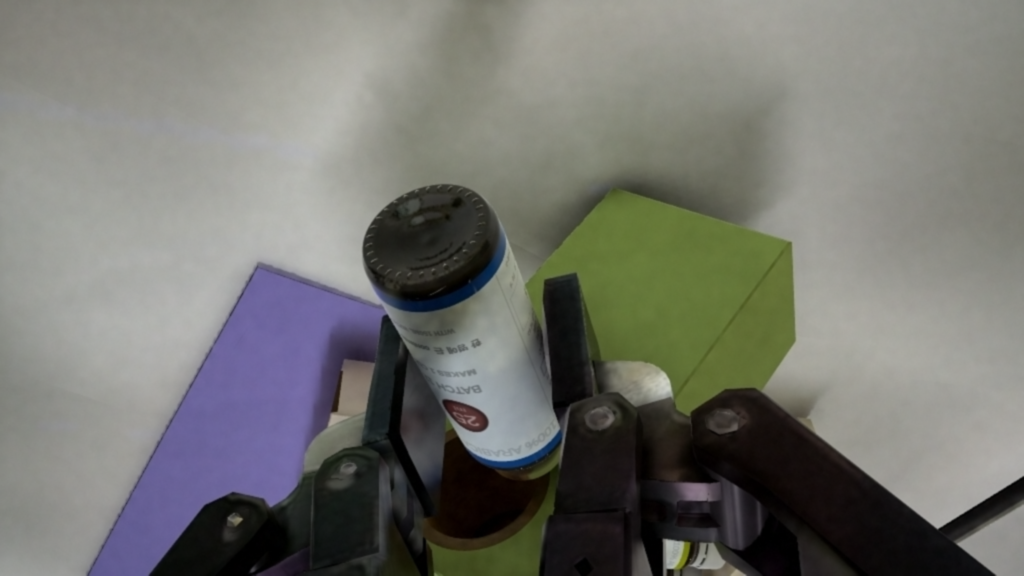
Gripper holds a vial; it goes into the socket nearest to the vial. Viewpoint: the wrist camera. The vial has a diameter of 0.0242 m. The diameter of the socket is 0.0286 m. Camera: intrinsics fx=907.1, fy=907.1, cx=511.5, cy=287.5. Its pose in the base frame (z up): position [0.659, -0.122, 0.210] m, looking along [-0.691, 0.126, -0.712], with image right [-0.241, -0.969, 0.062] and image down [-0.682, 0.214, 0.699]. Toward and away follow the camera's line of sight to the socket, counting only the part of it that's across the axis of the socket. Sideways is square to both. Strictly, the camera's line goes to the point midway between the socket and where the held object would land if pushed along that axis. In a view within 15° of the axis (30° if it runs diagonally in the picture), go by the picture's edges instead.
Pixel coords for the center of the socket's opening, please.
[476, 481]
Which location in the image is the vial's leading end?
[526, 443]
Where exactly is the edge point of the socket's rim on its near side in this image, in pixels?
[497, 531]
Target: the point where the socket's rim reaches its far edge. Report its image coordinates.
[457, 436]
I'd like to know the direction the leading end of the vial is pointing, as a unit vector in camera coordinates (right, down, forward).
[0.25, 0.63, 0.74]
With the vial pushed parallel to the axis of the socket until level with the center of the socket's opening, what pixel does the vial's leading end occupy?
[535, 464]
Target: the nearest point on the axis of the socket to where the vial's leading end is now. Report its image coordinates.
[466, 461]
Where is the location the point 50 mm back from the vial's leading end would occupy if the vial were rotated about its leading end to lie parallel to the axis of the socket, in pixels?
[463, 289]
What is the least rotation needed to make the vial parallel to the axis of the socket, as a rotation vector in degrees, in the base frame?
[0, 4, -1]
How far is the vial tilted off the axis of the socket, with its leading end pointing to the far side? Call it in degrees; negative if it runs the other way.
4
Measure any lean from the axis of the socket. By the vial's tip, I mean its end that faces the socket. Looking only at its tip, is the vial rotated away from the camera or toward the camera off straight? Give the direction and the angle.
Away from the camera, 4°
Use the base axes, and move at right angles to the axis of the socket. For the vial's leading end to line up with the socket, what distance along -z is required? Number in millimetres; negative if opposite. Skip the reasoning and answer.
-2
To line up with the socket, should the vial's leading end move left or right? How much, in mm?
left, 14 mm
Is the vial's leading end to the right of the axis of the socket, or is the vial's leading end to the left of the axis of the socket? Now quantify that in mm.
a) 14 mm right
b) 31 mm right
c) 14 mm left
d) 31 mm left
a
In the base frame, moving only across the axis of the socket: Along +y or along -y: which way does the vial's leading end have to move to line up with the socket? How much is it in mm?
+y, 14 mm
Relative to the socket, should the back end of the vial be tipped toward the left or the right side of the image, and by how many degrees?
Toward the right side, 2 degrees
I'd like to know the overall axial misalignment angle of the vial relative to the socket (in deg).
4 deg
